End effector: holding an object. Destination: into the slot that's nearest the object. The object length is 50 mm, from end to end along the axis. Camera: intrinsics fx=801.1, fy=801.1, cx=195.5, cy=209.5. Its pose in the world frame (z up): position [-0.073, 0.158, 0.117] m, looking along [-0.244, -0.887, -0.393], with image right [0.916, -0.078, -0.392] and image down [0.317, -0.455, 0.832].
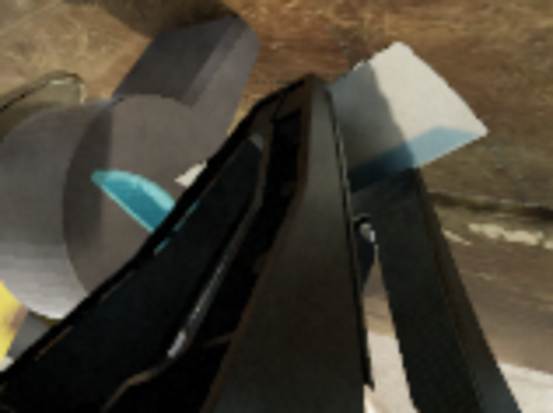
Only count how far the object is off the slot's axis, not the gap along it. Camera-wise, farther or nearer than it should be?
Farther
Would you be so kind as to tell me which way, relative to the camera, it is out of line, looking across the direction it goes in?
Away from the camera
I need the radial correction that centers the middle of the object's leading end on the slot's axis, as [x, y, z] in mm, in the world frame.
[-4.0, 5.7, 5.3]
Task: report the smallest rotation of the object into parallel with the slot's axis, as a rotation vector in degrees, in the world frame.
[10, -15, -12]
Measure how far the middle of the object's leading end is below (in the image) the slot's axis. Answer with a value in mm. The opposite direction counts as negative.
-0.5
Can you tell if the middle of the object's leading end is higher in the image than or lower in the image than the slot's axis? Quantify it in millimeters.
0.5 mm higher
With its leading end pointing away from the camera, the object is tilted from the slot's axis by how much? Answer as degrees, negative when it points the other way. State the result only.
0
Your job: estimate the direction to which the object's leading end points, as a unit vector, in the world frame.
[-0.64, -0.70, 0.30]
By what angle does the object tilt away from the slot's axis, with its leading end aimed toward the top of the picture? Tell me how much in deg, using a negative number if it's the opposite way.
-21
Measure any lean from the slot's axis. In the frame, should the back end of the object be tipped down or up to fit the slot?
down
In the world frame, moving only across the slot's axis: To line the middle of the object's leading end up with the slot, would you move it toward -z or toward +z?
+z
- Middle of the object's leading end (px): (220, 208)
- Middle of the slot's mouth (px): (158, 212)
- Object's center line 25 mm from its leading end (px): (318, 154)
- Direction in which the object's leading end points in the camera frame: [-0.65, 0.37, 0.66]
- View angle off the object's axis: 50°
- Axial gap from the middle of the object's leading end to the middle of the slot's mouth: 7.8 mm
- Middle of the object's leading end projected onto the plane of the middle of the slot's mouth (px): (191, 209)
